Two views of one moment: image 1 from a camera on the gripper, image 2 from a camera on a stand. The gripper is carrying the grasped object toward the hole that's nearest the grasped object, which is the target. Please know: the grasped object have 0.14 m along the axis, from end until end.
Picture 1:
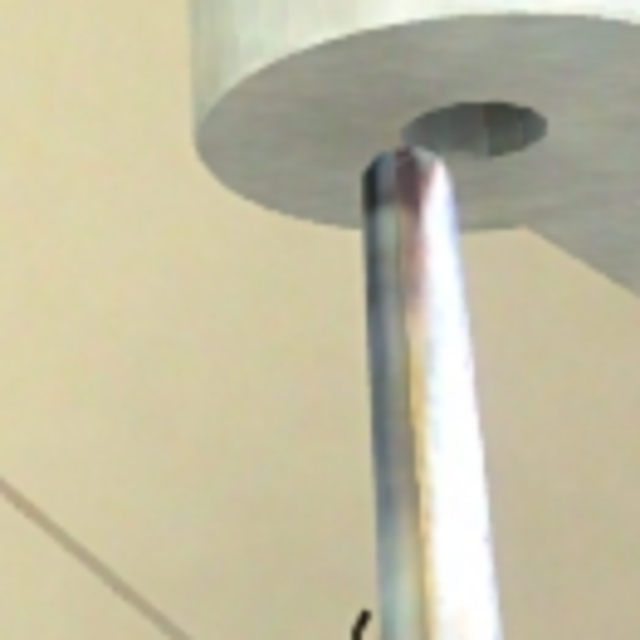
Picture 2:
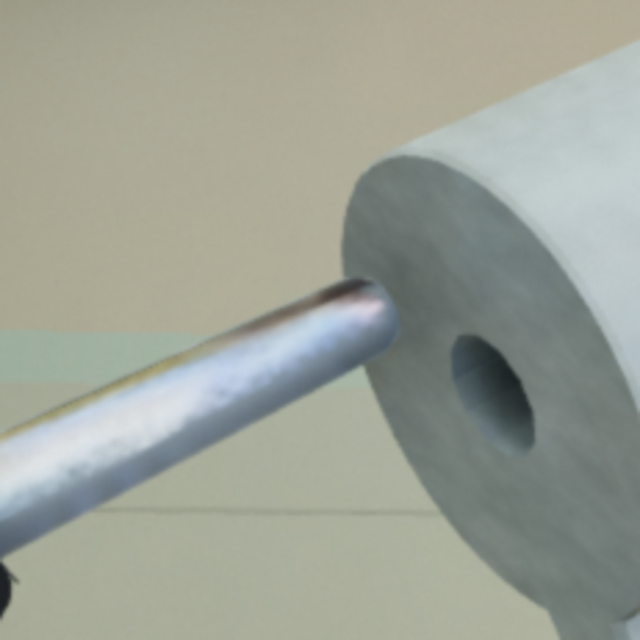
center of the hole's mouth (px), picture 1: [474, 131]
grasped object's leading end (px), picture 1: [403, 156]
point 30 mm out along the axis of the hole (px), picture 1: [503, 496]
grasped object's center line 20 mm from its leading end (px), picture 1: [422, 406]
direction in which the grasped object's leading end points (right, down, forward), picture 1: [-0.04, -0.92, 0.39]
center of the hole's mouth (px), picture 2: [492, 396]
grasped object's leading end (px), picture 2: [384, 305]
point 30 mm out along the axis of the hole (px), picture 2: [187, 557]
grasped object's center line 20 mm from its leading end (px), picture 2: [176, 407]
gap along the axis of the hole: 6 mm
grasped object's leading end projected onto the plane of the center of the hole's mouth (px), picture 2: [439, 279]
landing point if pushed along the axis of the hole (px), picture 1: [399, 89]
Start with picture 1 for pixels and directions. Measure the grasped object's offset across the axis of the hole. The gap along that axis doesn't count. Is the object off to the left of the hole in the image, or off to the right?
It's off to the left.
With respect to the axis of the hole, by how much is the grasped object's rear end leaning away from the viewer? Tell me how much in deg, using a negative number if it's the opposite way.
0
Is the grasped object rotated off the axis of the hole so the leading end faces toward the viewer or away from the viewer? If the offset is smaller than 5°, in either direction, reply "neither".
neither
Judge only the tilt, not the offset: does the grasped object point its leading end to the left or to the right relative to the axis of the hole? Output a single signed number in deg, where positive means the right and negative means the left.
0
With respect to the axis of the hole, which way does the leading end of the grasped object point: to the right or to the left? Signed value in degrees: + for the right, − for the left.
0
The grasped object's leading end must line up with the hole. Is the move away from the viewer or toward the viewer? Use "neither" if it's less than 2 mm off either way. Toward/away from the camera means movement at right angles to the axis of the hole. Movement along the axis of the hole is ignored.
away
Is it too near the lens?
Yes
